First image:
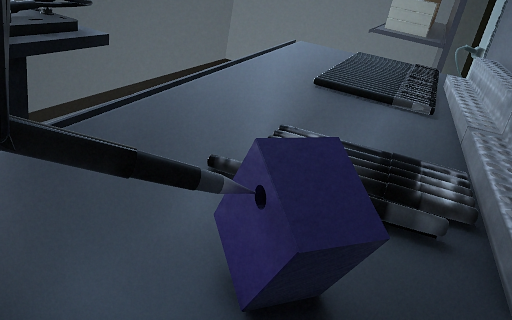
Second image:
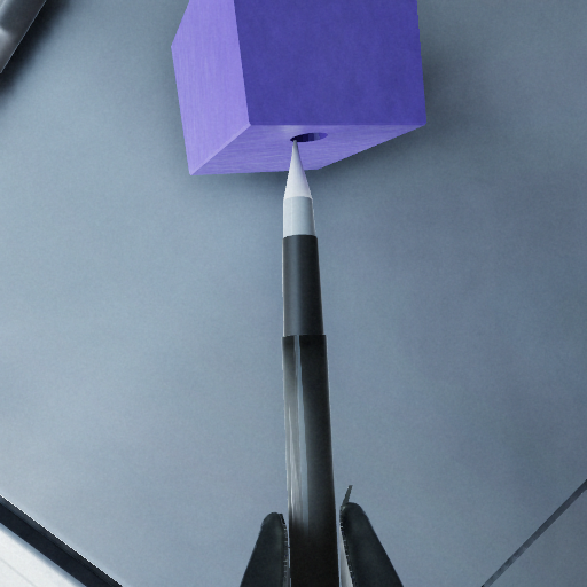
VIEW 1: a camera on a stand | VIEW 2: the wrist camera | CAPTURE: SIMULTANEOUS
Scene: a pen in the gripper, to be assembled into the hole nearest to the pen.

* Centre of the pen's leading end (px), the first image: [255, 193]
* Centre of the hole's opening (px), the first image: [260, 197]
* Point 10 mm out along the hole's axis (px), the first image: [234, 199]
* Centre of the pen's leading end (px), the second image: [295, 141]
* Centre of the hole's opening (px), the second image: [308, 137]
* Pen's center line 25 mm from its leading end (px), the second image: [299, 243]
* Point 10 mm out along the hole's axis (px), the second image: [313, 180]
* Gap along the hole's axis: 0.3 mm
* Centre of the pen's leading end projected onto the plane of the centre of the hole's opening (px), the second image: [295, 139]
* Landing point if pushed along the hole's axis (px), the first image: [256, 193]
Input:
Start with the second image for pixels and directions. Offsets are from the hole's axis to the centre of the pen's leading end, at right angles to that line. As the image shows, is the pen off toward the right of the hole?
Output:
No
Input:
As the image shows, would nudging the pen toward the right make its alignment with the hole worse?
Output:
No
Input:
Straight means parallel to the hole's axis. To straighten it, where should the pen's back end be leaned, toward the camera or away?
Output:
It should be leaned away from the camera.
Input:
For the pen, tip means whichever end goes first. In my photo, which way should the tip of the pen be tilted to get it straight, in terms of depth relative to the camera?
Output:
Toward the camera
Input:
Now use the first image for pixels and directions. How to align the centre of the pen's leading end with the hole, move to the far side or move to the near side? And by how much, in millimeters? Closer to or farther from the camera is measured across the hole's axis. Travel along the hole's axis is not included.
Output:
2.9 mm to the near side
